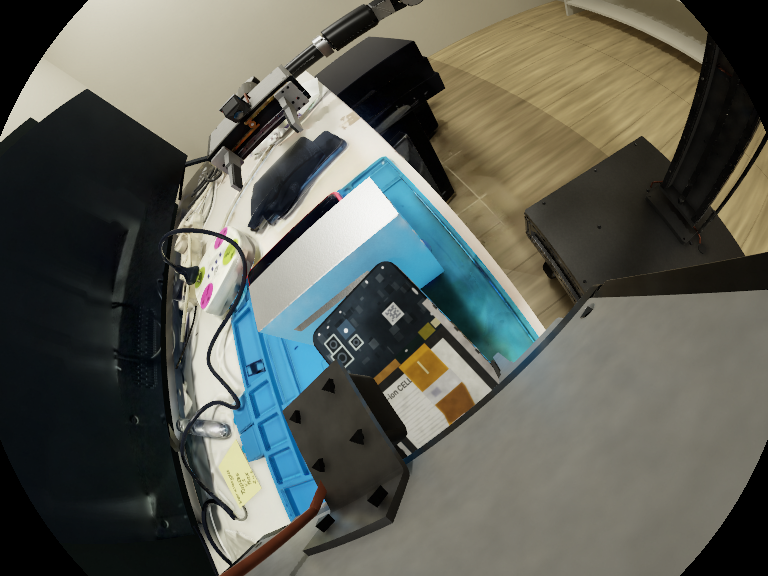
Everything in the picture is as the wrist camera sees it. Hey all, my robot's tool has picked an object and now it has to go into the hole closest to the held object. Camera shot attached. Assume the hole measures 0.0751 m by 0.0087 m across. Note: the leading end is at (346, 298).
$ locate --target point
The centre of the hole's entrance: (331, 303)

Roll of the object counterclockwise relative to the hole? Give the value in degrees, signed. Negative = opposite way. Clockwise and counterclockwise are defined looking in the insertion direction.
-0.1
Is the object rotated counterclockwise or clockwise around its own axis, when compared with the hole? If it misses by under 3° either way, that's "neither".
neither
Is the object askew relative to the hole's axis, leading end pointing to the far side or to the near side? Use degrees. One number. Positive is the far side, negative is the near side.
-9.7
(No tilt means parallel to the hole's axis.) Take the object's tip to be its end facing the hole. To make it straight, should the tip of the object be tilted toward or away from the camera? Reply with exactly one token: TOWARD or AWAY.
AWAY
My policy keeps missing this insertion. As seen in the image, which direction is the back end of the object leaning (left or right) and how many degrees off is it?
Right, 15.1 degrees
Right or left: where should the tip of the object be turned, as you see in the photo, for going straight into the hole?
right
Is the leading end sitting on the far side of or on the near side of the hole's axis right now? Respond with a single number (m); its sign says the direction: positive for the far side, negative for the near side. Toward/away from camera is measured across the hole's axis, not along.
-0.0251
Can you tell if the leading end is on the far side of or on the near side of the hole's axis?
near side
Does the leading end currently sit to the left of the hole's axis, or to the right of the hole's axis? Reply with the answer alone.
right
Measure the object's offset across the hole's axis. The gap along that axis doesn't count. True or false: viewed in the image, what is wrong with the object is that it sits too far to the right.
True
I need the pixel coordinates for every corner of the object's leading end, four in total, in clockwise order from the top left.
(380, 259), (384, 262), (317, 333), (311, 333)
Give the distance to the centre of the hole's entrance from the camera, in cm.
21.0 cm
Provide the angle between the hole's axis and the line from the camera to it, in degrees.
57.4
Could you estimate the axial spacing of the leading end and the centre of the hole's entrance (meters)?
0.0176
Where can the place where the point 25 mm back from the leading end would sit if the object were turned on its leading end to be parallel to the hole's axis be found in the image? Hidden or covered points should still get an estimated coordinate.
(361, 331)
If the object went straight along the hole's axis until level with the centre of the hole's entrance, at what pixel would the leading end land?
(337, 278)
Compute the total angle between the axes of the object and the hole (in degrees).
17.9
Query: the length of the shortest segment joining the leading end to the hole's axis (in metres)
0.0273
